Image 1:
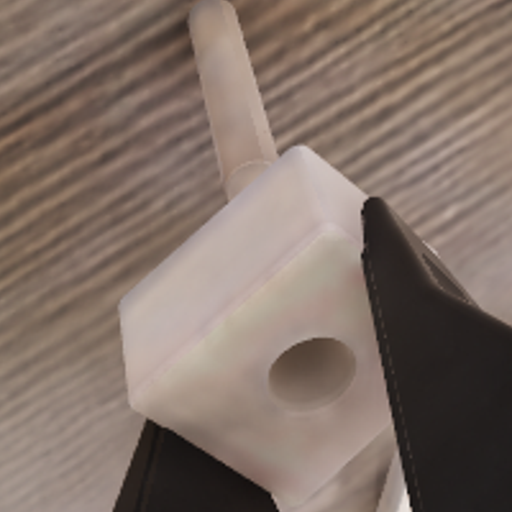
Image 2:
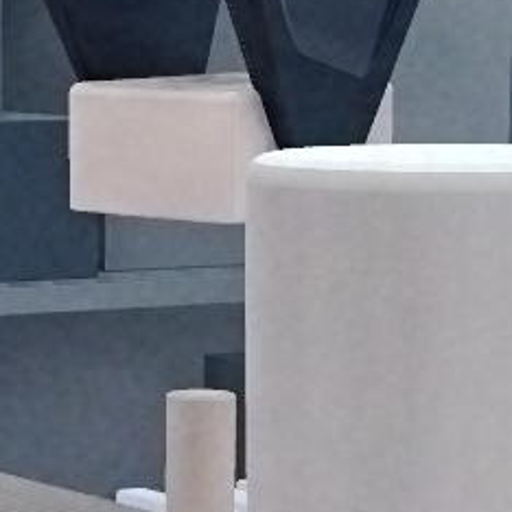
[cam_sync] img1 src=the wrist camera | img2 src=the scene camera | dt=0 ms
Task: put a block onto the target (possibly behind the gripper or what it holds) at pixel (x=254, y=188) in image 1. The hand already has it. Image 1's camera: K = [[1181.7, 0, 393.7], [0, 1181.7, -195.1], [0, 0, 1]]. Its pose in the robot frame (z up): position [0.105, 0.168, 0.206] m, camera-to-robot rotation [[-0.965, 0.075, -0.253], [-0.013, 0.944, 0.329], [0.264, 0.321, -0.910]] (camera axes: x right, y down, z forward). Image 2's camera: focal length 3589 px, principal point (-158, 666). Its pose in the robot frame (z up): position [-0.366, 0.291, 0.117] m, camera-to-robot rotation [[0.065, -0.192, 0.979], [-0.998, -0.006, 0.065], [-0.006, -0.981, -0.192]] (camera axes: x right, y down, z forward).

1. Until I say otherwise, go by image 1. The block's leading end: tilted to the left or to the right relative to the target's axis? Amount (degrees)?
left, 1°
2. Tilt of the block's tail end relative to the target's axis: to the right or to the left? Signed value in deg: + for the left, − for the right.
-1
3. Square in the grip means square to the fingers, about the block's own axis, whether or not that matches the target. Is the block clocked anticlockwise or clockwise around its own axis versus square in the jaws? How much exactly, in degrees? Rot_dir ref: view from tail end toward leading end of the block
anticlockwise, 1°
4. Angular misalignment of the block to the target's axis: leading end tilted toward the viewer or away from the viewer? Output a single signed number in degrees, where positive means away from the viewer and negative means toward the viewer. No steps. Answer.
-1
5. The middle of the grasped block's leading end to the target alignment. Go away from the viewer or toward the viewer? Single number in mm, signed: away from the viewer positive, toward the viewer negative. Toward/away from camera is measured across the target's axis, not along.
+3.4
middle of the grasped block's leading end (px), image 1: (283, 279)
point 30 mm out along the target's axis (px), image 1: (294, 341)
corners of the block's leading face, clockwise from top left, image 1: (112, 305), (297, 136), (440, 254), (270, 409)
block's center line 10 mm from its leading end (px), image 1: (300, 338)
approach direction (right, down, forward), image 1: [-0.26, -0.32, 0.91]
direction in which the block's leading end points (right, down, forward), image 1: [-0.29, -0.33, 0.90]
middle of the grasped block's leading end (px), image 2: (230, 208)
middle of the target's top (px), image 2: (200, 392)
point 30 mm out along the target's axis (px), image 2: (203, 153)
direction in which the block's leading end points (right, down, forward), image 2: [0.02, 0.98, 0.22]
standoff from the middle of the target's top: 23.1 mm
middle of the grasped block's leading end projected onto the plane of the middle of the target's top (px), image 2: (228, 392)
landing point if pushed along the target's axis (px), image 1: (254, 167)
